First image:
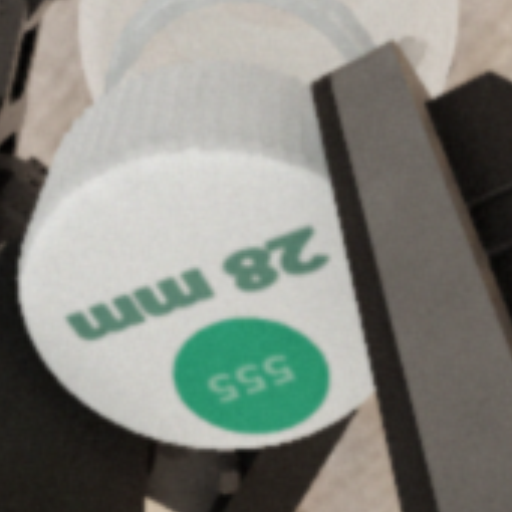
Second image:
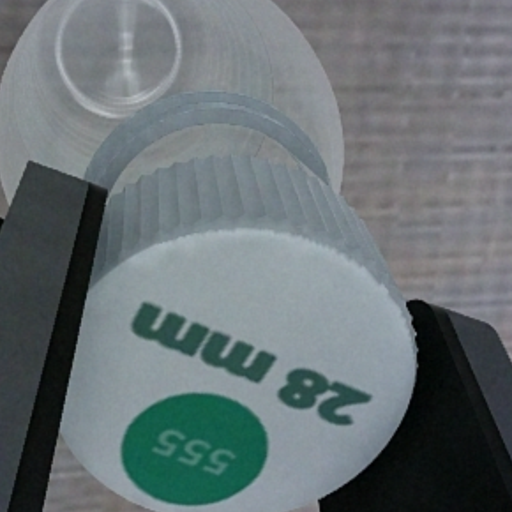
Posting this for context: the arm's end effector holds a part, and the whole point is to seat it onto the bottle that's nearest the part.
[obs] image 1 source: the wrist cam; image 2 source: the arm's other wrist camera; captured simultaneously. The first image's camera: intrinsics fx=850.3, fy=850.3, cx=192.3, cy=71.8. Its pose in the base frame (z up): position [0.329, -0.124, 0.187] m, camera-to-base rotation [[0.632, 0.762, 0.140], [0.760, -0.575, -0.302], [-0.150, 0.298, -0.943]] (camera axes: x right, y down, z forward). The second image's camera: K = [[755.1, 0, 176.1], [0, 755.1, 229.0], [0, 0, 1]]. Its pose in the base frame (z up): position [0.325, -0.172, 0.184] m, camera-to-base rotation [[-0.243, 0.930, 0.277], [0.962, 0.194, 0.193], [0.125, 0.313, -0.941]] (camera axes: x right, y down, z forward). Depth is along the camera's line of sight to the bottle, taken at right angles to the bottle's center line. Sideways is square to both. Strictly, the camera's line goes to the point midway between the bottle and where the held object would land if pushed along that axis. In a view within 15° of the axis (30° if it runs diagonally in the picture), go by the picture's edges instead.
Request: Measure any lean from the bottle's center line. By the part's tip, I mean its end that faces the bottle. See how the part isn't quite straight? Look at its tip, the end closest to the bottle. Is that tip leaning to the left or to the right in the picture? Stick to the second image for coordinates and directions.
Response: Right

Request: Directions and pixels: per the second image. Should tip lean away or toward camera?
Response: away

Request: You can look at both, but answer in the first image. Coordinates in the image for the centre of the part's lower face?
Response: (218, 213)

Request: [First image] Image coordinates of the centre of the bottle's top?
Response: (229, 166)

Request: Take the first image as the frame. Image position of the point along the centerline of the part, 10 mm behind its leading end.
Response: (211, 287)

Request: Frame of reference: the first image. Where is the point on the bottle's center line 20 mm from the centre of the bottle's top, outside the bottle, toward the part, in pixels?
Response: (199, 278)

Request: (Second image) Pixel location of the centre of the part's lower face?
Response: (221, 304)

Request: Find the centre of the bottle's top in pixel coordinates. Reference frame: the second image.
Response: (232, 273)

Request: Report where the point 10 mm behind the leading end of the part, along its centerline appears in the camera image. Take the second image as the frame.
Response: (232, 367)

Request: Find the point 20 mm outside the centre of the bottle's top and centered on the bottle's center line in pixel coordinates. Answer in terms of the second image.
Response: (282, 368)

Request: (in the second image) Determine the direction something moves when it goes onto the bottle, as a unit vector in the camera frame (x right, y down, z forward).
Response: [-0.13, -0.31, 0.94]

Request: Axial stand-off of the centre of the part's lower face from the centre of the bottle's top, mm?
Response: 5.2 mm

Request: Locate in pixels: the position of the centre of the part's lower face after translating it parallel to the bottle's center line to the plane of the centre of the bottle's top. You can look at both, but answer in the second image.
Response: (211, 283)

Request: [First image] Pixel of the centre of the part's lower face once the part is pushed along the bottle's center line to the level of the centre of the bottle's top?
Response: (225, 188)
